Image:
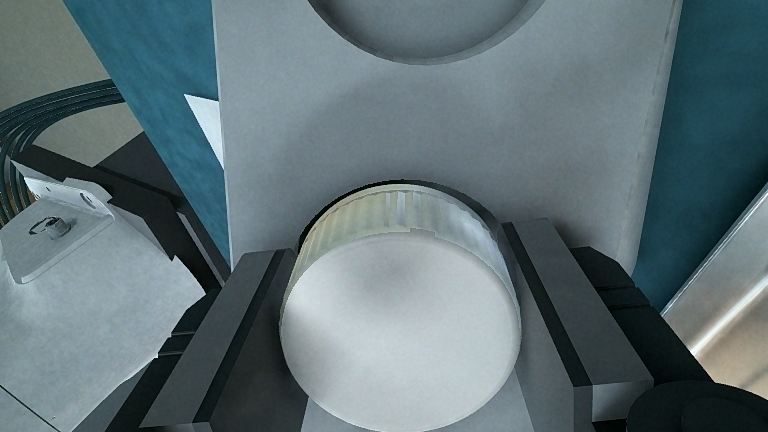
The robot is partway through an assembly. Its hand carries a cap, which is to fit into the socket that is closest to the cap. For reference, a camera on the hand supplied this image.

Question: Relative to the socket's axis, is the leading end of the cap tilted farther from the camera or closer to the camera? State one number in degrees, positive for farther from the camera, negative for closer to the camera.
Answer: 0
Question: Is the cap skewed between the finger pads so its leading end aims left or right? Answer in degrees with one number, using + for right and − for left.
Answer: 0
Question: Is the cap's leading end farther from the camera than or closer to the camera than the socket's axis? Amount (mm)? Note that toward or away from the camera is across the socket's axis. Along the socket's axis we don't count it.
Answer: 3.3 mm closer
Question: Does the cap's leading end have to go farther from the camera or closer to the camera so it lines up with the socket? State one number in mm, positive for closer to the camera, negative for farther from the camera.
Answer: -3.3
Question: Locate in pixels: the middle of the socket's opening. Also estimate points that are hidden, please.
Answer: [403, 290]
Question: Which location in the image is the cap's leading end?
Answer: [399, 281]
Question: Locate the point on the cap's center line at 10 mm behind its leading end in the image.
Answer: [399, 316]
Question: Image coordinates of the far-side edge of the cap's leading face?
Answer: [401, 366]
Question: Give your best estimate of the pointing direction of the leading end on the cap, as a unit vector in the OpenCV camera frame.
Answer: [0.03, -0.37, 0.93]
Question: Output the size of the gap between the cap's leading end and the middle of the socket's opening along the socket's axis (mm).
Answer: 2.8
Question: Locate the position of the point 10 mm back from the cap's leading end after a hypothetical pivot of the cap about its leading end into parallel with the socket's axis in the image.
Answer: [400, 316]
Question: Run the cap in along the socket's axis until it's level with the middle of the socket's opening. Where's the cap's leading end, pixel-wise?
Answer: [399, 273]
